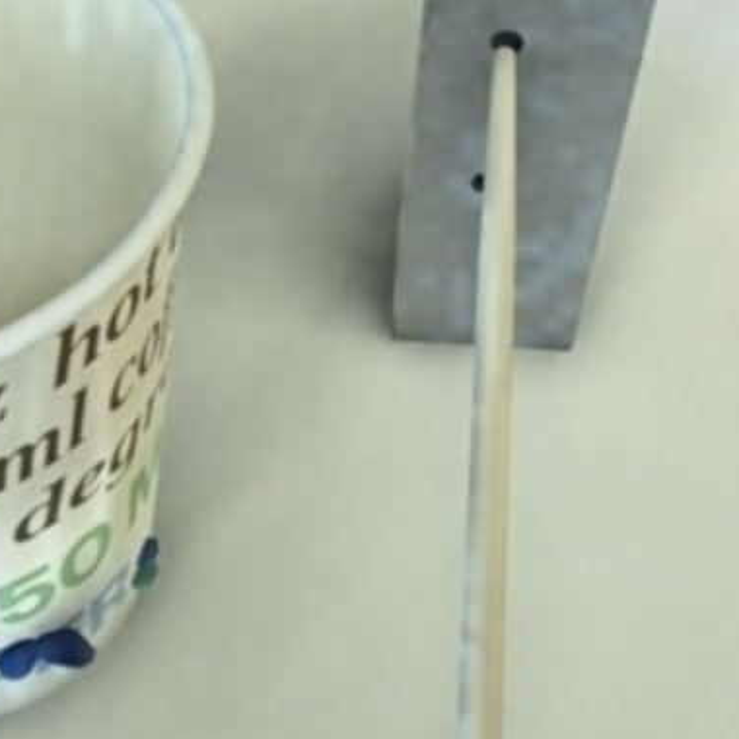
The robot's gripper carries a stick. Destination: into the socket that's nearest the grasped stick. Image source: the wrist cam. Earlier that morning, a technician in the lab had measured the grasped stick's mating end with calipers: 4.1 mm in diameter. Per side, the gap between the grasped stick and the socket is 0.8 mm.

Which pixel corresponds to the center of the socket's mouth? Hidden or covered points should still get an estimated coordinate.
(506, 43)
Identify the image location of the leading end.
(504, 52)
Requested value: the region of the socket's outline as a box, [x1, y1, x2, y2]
[489, 30, 524, 55]
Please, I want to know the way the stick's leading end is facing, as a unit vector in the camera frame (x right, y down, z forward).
[0.01, -0.65, 0.76]
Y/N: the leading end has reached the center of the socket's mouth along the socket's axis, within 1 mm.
Yes
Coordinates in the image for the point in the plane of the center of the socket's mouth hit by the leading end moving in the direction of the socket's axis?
(504, 51)
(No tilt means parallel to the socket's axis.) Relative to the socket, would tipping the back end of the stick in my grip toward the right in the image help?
Yes
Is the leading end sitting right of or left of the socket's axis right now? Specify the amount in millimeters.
Left, 0.4 mm
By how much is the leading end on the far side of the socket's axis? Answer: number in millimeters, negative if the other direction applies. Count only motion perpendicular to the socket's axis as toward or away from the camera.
2.0
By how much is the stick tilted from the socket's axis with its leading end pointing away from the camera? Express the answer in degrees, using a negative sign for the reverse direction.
1
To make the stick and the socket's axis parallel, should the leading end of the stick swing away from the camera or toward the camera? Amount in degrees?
Toward, 1°
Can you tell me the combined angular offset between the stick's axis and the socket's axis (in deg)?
2°
